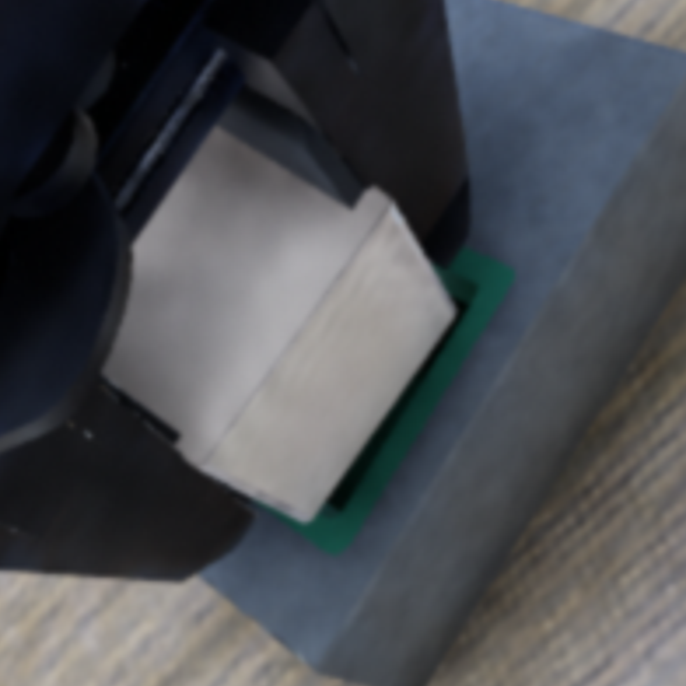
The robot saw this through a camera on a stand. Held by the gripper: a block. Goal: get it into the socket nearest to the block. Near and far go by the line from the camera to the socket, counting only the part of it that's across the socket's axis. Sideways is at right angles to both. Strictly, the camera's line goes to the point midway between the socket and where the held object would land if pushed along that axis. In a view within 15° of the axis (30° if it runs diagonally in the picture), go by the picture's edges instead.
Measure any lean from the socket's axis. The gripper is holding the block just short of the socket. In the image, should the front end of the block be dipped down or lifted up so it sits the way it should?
up
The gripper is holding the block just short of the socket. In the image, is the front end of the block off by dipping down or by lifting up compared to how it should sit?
down
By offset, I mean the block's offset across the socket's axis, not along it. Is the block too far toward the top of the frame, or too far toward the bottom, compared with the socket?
Too far toward the bottom
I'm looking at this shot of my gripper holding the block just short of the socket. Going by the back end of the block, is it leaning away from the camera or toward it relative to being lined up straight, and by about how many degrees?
Toward the camera, 11°
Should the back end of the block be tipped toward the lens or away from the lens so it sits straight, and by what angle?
Away from the lens, 11°
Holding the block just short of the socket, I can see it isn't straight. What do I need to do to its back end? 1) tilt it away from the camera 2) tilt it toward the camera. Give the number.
1
